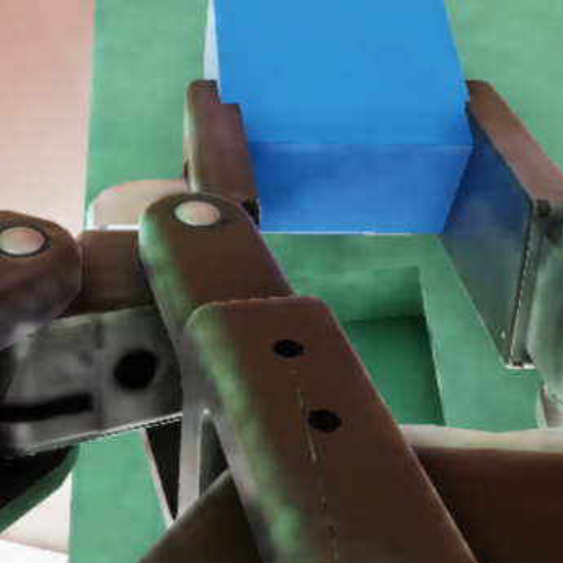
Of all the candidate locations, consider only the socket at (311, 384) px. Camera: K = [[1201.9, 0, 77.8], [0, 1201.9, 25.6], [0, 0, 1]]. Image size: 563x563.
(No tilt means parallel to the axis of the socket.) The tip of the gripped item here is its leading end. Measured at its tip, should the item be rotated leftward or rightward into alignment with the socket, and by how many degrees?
Rightward, 14°

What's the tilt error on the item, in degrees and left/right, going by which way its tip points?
14° left

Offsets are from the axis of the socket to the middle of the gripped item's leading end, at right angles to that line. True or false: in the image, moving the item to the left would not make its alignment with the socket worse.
True

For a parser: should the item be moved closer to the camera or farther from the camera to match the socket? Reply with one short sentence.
It should be moved closer to the camera.
